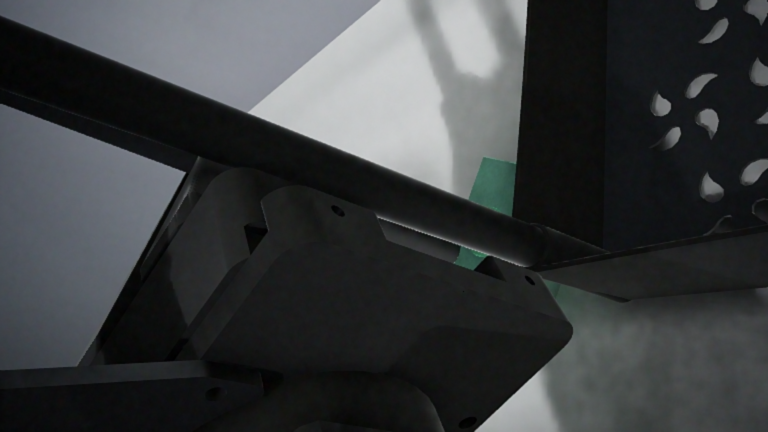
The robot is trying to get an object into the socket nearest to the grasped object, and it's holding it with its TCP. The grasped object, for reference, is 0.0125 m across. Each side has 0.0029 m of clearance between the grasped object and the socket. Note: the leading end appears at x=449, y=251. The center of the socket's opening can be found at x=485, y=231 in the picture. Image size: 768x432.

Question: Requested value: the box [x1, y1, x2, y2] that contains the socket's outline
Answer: [467, 207, 505, 256]

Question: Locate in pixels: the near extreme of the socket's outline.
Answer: x=503, y=237

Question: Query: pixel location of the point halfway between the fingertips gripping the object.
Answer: x=224, y=153

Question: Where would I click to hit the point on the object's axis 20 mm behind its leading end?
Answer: x=405, y=234

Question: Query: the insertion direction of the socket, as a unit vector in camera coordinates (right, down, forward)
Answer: [0.77, 0.26, 0.58]

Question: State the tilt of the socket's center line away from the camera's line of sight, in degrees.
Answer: 47

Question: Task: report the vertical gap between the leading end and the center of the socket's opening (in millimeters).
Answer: 13

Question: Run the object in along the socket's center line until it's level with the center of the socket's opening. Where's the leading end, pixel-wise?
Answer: x=476, y=260

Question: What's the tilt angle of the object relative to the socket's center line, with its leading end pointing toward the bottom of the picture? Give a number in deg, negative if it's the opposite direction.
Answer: 2

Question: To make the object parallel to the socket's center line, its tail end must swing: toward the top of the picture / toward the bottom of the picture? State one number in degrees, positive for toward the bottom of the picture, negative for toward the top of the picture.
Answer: 2

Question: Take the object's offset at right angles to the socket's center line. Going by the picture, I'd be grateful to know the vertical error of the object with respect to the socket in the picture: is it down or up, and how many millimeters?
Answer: Down, 11 mm

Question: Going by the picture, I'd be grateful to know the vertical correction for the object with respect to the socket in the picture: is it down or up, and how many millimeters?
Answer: Up, 11 mm

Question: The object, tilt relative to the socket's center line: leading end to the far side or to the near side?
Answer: Near side

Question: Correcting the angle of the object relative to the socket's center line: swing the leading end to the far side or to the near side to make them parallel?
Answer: Far side

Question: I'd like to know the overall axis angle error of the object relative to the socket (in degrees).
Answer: 3
